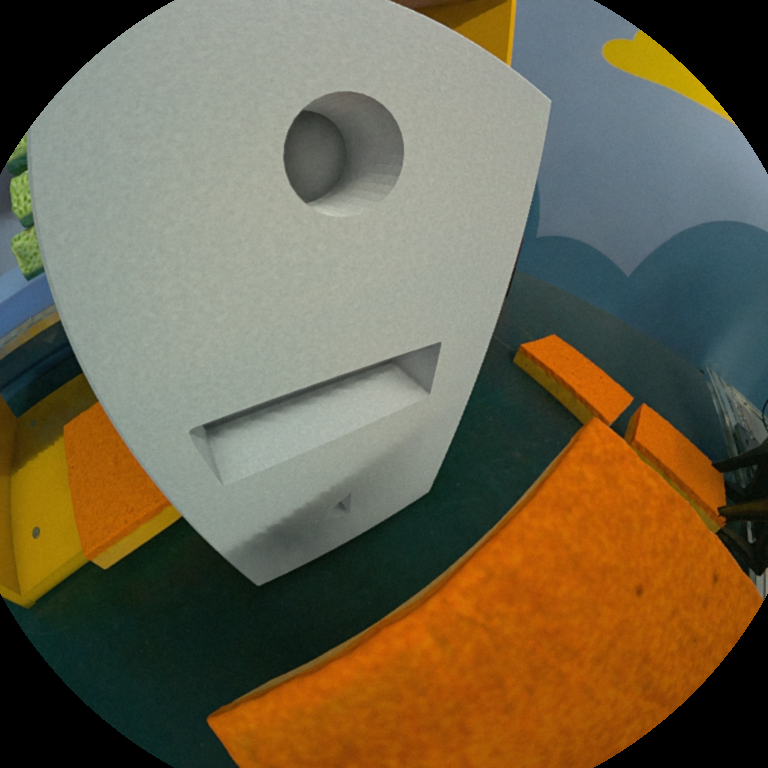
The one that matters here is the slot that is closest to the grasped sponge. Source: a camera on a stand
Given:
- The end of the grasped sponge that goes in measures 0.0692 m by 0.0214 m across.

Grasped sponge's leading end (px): [433, 577]
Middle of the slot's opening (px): [337, 410]
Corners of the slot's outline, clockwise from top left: [187, 430], [444, 339], [429, 396], [219, 488]
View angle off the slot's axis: 53°
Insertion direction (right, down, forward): [-0.59, -0.57, 0.58]
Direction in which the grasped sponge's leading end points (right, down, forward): [-0.60, -0.60, 0.53]
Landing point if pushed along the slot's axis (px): [290, 388]
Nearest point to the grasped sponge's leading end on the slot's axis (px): [462, 556]

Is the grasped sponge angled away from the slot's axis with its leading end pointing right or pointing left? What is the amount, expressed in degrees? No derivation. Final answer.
0°

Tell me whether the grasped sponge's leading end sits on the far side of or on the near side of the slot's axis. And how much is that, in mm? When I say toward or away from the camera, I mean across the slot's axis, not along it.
Near side, 16 mm

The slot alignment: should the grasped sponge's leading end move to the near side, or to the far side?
Far side

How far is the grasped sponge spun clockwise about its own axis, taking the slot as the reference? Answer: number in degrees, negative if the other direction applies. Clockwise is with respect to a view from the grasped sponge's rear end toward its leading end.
-11

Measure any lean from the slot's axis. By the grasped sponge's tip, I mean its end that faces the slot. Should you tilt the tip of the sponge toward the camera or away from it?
away
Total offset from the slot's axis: 17 mm
